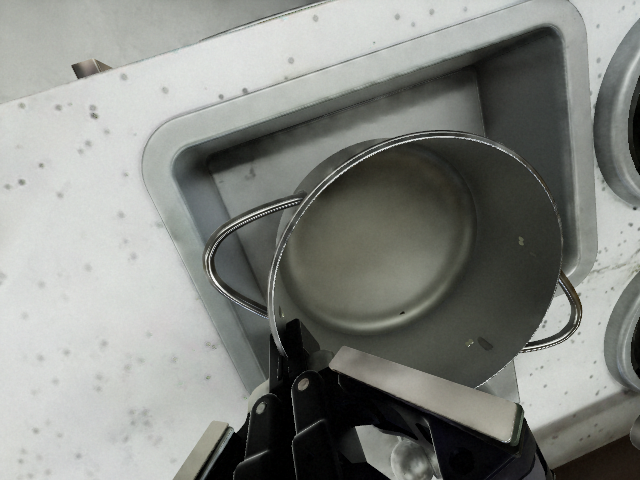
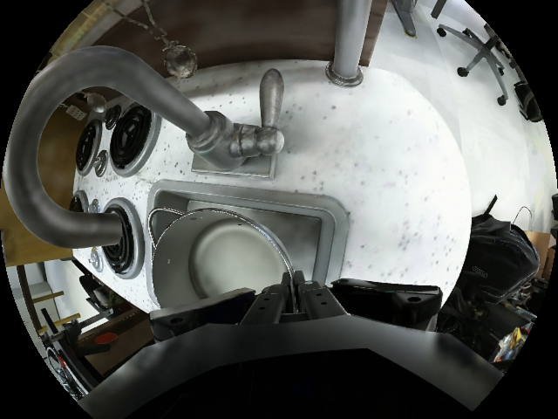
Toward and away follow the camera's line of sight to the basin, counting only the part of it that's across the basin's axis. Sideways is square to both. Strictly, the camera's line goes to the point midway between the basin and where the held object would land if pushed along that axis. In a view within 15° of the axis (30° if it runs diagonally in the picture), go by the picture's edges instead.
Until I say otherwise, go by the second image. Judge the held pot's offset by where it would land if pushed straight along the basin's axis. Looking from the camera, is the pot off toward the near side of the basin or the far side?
Near side

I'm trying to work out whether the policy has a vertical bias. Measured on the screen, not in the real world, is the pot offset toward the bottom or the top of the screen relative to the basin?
Bottom

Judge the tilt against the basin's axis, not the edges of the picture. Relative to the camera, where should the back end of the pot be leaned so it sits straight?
Away from the camera
